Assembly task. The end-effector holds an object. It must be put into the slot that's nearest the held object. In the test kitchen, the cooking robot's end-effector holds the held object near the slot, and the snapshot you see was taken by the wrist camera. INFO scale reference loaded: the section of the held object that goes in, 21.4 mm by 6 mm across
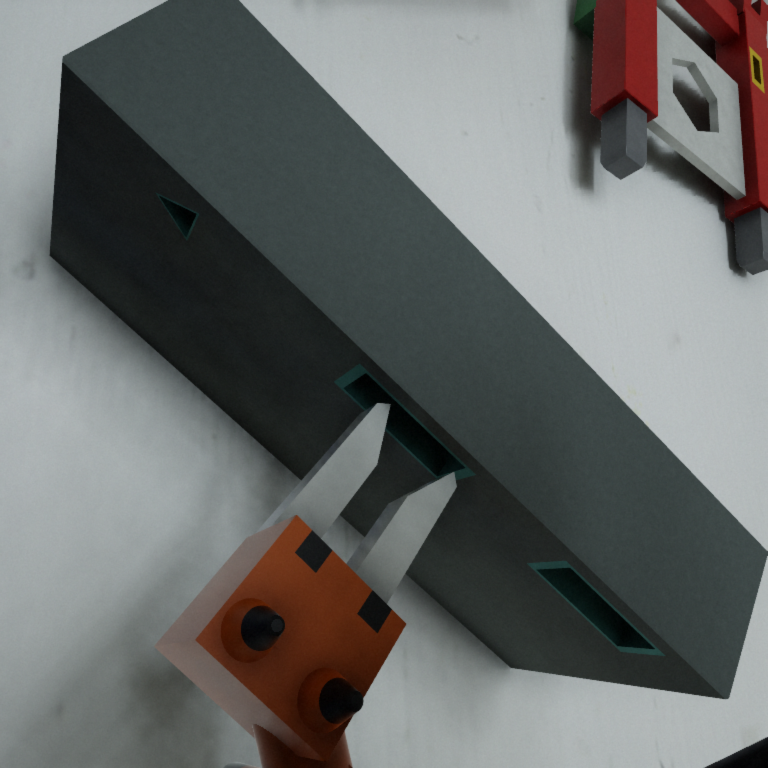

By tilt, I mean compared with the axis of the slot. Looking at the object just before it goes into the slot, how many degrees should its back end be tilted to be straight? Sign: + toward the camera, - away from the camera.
-8°
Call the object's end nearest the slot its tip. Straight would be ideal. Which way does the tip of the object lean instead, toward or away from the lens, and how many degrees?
Away from the lens, 8°
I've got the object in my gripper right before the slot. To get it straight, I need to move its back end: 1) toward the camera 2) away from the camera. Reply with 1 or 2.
2
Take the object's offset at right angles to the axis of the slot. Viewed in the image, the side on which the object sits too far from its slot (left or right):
Right
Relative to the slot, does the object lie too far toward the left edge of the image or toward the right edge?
It lies too far toward the right edge.
